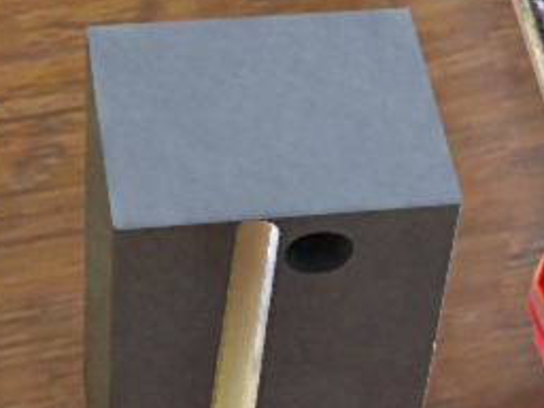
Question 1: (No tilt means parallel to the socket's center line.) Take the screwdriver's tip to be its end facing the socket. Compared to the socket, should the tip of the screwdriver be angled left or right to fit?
Left.
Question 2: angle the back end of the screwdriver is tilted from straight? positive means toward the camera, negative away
-11°
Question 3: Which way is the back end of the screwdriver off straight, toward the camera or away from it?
Away from the camera, by 11°.
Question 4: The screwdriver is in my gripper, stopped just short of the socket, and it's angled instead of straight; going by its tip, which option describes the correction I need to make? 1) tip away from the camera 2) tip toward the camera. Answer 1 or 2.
1
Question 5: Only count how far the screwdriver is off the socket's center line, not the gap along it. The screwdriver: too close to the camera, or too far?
Too close
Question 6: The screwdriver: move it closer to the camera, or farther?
Farther
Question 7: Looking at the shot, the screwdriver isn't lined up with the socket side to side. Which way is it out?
Left
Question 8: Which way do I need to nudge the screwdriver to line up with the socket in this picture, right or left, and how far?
Right, 5.8 mm
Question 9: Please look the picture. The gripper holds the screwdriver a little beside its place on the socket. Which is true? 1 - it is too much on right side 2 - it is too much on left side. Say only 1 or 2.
2
